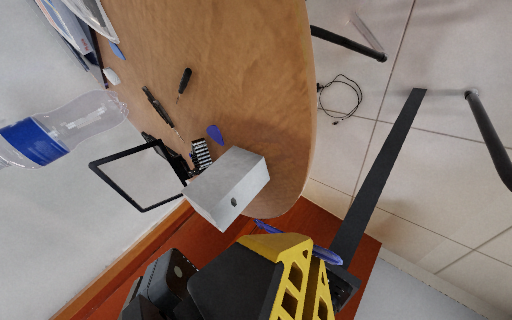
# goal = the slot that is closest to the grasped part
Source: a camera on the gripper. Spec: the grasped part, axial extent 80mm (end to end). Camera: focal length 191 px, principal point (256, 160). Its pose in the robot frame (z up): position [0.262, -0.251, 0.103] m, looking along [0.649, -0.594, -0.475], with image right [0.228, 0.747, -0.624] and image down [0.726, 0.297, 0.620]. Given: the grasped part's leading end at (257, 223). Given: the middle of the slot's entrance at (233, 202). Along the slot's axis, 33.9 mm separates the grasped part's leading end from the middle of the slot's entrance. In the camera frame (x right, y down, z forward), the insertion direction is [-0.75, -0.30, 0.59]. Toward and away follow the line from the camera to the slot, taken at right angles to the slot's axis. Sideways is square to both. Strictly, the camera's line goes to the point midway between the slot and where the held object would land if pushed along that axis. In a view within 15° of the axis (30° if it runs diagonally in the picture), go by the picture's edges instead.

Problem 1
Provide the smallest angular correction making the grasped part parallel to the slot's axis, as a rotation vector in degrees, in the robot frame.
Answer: [-4, 0, -27]
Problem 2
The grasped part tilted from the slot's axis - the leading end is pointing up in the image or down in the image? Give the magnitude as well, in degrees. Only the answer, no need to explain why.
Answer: 5° down
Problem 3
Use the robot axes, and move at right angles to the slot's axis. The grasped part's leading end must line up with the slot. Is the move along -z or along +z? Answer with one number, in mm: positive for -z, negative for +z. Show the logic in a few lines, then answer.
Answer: Move down in the image ≈ -4.4 mm, along [0.31, 0.00, 0.95]
Move farther from the camera ≈ -0.5 mm, along [0.95, 0.00, -0.31]
z: -4.4 × 0.95 + -0.5 × -0.31 = -4.0 mm
Answer: 4.0
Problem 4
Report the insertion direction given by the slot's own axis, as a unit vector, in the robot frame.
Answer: [0.00, -1.00, 0.00]
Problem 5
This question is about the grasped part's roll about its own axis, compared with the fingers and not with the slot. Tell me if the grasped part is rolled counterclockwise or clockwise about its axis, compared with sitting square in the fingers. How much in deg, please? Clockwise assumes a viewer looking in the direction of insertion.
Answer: Can't tell exactly from this view: probably between 19° clockwise and 15° counterclockwise. I'd look again from closer, or from another side.
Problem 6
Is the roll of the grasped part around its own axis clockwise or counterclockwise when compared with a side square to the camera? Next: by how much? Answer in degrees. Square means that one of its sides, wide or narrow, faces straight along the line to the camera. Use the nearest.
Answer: Hard to tell from this view: somewhere between 48° clockwise and 14° clockwise. A closer look or another angle would help.
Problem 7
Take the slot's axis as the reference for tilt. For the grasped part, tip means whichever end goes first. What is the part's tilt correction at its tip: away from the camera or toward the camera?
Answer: The tip needs 27° toward the camera.
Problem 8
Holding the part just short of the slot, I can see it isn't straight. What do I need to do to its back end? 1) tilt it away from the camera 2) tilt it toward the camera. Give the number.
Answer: 1
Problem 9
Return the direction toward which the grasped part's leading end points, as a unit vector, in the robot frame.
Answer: [0.46, -0.89, -0.06]
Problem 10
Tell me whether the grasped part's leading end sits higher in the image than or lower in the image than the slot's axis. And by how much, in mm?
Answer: 4.4 mm lower
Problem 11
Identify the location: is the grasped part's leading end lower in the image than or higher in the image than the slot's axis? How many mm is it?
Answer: 4.4 mm lower
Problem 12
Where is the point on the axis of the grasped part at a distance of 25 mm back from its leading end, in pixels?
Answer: (275, 231)
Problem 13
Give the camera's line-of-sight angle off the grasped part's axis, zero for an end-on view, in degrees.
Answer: 35
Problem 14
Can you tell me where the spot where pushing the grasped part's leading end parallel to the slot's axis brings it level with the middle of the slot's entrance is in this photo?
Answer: (231, 206)
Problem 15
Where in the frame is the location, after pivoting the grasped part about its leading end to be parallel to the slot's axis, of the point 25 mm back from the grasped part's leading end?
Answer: (281, 239)
